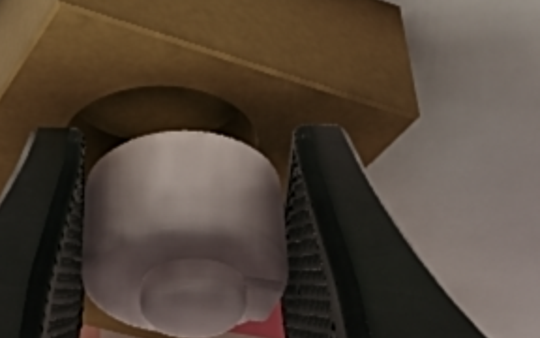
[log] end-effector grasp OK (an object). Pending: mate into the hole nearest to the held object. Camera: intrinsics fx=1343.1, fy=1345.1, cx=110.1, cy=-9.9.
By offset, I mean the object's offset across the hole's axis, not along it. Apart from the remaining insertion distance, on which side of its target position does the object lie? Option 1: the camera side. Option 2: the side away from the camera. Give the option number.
1
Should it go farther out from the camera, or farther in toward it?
Farther out from the camera, 4 mm.
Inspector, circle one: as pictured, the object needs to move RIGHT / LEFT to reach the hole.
Left
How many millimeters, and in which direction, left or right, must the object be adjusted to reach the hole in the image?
3 mm, left
